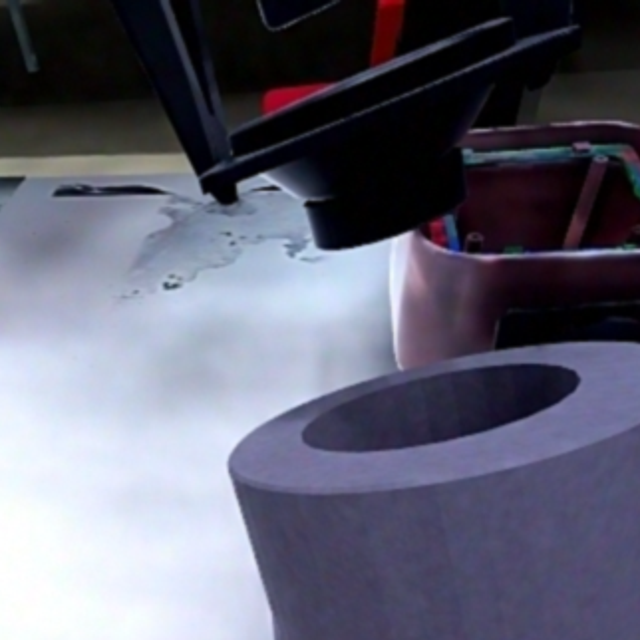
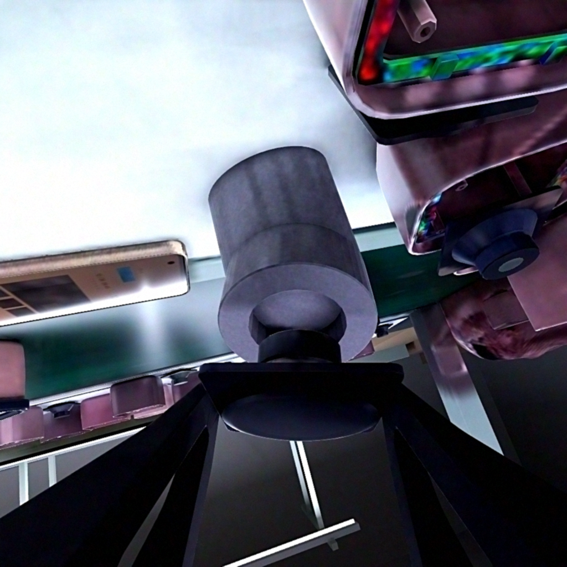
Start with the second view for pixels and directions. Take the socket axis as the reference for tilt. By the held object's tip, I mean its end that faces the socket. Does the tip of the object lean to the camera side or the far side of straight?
It leans to the camera side, by 12°.
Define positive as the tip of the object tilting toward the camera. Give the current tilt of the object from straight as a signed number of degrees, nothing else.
12
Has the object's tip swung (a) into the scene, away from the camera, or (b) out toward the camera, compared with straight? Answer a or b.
b
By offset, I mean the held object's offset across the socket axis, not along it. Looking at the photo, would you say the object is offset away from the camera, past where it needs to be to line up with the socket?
No
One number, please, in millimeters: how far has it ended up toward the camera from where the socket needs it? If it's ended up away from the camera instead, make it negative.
+21 mm
